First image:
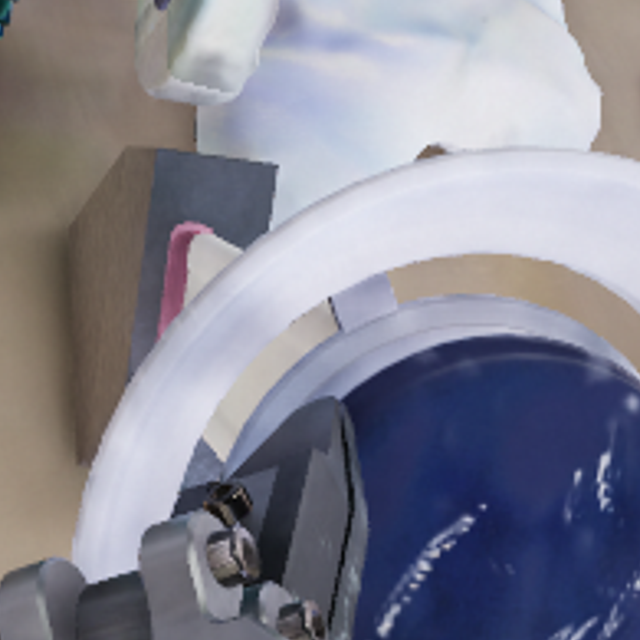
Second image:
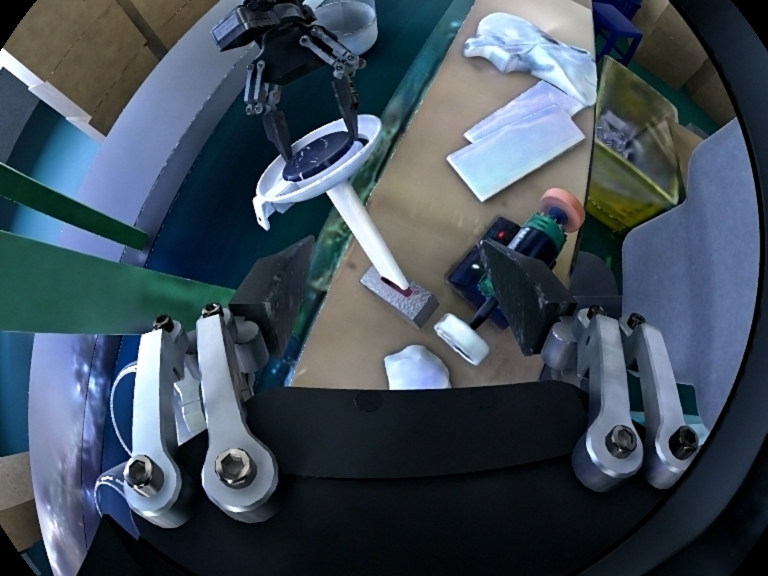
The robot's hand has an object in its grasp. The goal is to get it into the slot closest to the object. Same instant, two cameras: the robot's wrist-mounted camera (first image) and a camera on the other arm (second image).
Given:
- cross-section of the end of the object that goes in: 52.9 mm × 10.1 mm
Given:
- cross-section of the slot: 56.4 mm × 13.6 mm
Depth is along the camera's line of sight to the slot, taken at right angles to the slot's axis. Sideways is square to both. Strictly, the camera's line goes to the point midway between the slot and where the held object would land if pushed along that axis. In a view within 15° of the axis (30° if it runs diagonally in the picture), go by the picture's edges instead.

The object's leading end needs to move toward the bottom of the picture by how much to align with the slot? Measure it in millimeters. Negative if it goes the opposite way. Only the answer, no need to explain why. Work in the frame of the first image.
2
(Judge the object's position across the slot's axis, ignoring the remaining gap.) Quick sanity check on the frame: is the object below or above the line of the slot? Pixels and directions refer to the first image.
Above
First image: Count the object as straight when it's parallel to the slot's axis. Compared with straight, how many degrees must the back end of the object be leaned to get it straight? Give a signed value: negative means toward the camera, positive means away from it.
+4.5°
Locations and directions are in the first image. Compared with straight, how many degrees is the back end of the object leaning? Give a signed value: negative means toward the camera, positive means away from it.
-4.5°
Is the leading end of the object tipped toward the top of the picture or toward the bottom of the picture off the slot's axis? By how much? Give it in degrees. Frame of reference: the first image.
up, 5.6 degrees
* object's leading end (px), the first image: (193, 317)
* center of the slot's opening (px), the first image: (181, 318)
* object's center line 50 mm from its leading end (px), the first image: (236, 354)
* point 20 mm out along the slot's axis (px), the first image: (203, 327)
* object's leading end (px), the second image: (394, 279)
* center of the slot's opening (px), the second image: (396, 284)
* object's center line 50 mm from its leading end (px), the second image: (379, 255)
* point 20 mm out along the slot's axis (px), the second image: (390, 277)
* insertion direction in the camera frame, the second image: [0.40, 0.46, 0.79]
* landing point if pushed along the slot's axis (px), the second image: (398, 284)
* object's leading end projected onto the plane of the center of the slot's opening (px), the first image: (179, 311)
